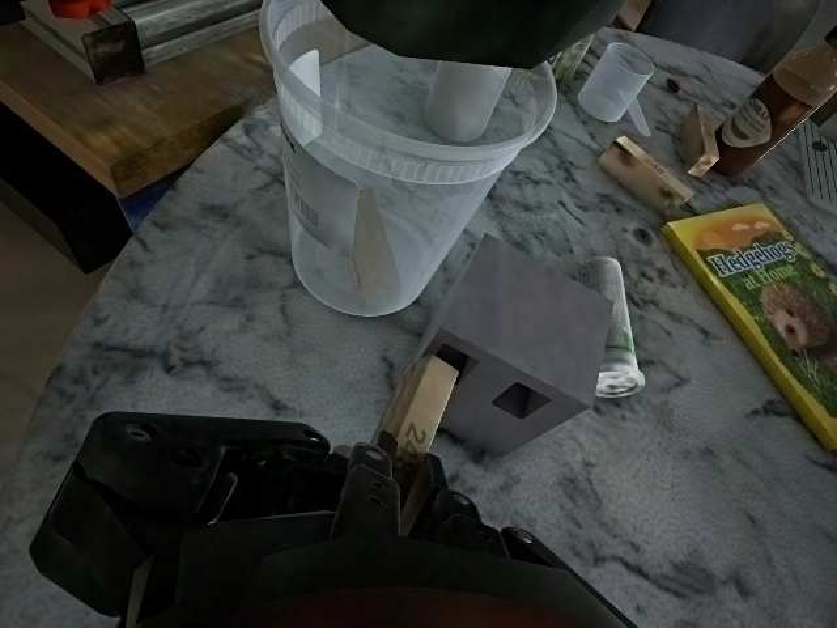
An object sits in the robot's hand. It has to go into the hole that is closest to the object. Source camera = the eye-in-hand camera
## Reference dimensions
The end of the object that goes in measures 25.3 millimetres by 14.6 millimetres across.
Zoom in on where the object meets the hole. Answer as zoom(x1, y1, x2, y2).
zoom(350, 300, 520, 470)
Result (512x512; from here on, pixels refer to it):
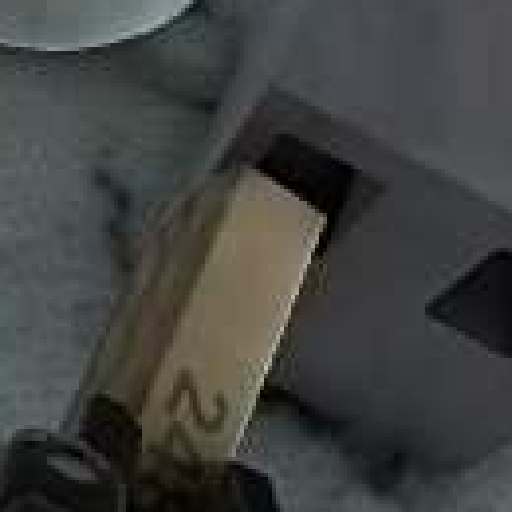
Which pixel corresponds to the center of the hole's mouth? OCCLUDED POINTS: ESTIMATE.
(302,198)
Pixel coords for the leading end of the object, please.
(243,205)
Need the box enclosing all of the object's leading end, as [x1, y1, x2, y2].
[163, 159, 330, 246]
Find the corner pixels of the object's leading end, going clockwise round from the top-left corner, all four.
(163,196), (245,159), (330,215), (241,246)
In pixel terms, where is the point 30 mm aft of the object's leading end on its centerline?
(156,402)
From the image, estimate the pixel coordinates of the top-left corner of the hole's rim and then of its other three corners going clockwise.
(282,129), (389,186), (320,259), (224,208)
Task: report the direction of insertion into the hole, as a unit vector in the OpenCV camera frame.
[0.38, -0.74, 0.56]
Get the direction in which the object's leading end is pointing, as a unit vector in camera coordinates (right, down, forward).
[0.39, -0.79, 0.48]
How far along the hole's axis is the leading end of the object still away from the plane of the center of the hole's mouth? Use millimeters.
5 mm
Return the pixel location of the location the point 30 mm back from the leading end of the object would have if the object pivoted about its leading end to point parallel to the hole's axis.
(156,394)
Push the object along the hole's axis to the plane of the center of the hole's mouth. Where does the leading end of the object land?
(256,175)
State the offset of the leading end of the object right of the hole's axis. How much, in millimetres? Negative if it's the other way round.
-7
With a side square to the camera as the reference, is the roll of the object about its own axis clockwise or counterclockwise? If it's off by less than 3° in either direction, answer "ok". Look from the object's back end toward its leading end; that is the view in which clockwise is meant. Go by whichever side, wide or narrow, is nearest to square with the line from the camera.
Clockwise
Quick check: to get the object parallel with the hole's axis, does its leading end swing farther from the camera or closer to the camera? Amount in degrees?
Farther, 6°
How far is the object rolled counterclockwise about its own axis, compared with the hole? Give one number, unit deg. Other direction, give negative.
-15
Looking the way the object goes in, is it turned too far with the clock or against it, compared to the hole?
With it
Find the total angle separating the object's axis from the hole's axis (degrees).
6°
